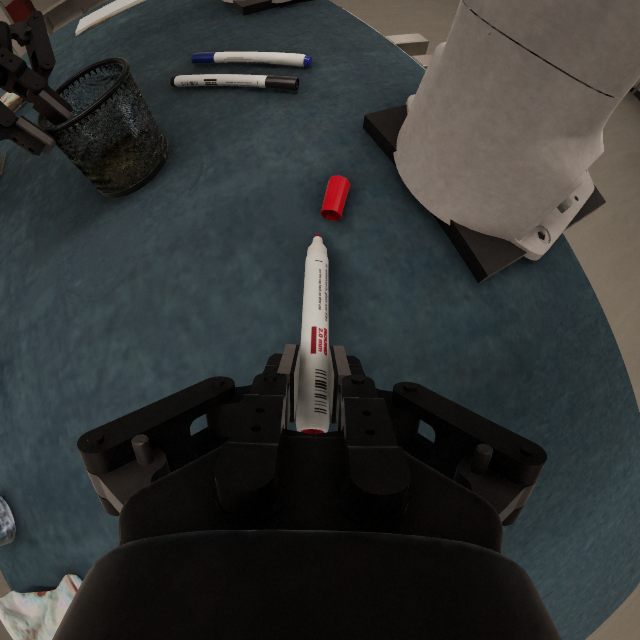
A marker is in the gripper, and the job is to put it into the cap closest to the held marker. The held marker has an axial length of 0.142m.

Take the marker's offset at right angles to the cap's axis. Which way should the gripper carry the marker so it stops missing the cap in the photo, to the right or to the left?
It should carry it to the right.

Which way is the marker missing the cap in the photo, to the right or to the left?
It's missing it to the left.

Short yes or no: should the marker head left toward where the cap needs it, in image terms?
No

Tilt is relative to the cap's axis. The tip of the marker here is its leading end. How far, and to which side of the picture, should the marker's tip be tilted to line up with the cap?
9° to the right

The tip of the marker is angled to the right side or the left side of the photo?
It is angled to the left side.

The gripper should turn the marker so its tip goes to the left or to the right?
So the tip goes to the right.

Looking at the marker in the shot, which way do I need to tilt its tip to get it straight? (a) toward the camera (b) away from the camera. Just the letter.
a

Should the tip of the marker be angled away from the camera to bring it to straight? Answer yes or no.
no

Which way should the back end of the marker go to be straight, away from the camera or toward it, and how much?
Away from the camera, 23 degrees.
